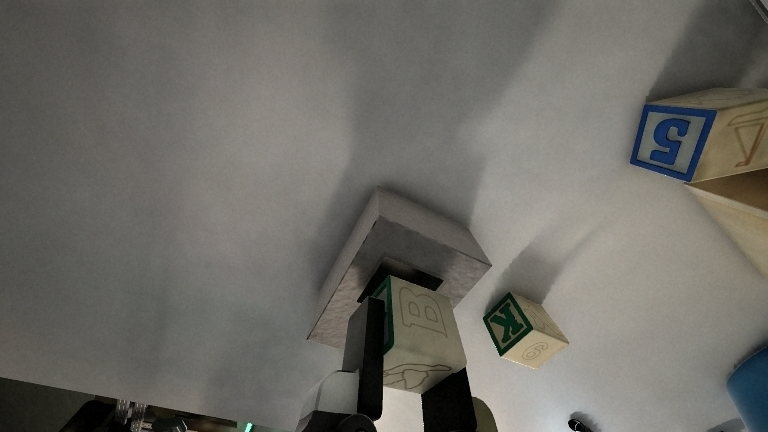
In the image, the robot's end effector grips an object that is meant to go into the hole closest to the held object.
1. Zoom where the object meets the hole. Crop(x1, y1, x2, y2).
crop(320, 230, 510, 420)
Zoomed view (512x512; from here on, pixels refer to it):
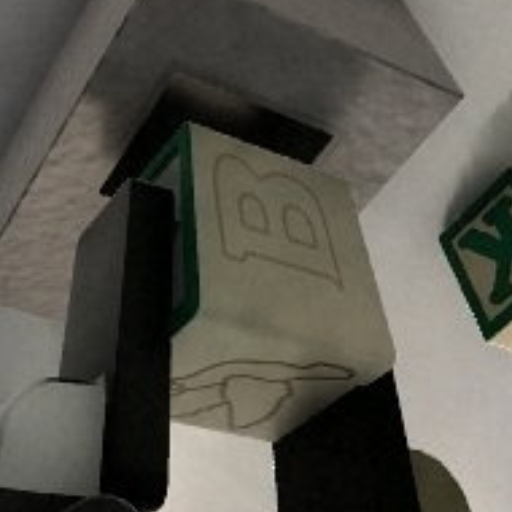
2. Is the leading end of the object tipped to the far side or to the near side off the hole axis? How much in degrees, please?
Near side, 7°
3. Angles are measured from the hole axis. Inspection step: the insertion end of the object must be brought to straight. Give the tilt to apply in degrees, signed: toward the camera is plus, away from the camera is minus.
-7°
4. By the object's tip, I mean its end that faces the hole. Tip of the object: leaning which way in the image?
Right
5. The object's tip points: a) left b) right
b
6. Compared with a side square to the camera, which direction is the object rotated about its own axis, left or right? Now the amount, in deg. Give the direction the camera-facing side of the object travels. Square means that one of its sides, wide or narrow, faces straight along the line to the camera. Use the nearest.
Right, 35°
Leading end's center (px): (222, 197)
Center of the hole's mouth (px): (214, 165)
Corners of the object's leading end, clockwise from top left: (187, 115), (347, 174), (250, 263), (101, 219)
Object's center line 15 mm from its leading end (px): (230, 282)
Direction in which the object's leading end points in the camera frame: [-0.03, -0.58, 0.81]
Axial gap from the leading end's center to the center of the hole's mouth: 7 mm
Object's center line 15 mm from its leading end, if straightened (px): (232, 274)
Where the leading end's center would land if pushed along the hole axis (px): (217, 165)
